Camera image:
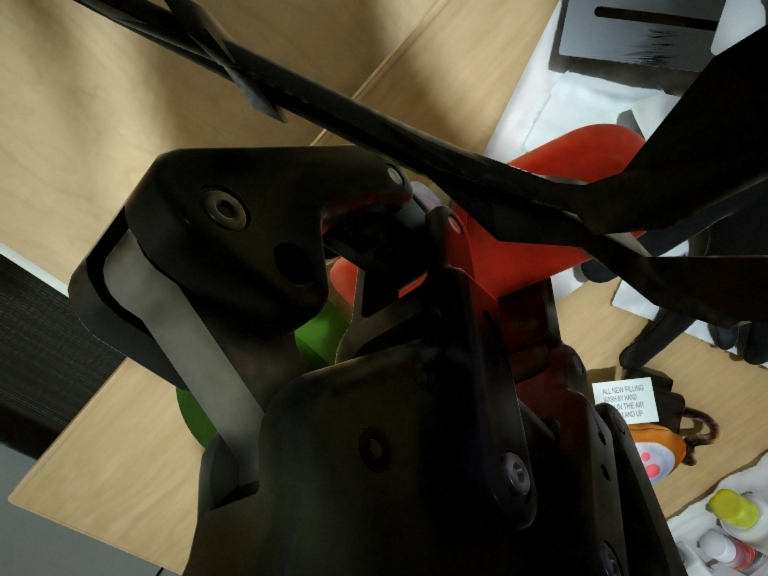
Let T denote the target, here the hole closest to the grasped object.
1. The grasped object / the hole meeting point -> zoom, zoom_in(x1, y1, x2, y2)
zoom_in(140, 210, 500, 570)
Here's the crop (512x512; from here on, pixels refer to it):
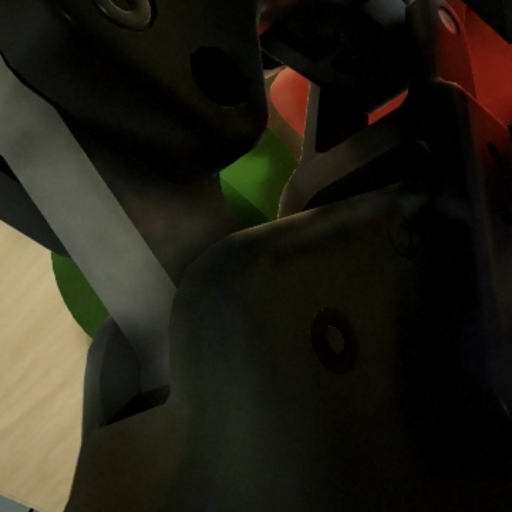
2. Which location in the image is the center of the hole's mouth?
(222, 220)
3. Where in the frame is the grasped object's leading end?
(322, 124)
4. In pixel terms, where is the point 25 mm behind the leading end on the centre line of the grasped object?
(378, 98)
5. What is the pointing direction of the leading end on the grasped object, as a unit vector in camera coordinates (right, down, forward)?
[-0.65, 0.30, 0.70]
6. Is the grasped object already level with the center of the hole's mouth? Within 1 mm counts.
No
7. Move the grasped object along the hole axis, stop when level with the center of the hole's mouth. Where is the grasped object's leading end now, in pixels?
(267, 151)
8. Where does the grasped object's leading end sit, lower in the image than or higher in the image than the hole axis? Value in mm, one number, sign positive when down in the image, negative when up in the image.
-14.2
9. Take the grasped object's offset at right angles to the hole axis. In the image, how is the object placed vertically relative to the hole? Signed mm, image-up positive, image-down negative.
+14.2 mm
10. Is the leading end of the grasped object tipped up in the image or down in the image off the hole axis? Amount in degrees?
1° up
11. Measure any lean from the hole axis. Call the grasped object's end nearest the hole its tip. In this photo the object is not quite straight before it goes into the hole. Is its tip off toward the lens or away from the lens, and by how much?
Away from the lens, 4°
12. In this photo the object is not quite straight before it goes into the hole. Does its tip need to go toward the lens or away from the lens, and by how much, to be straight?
Toward the lens, 4°
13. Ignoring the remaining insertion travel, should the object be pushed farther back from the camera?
No.
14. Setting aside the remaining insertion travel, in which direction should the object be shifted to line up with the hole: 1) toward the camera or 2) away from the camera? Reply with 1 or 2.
1
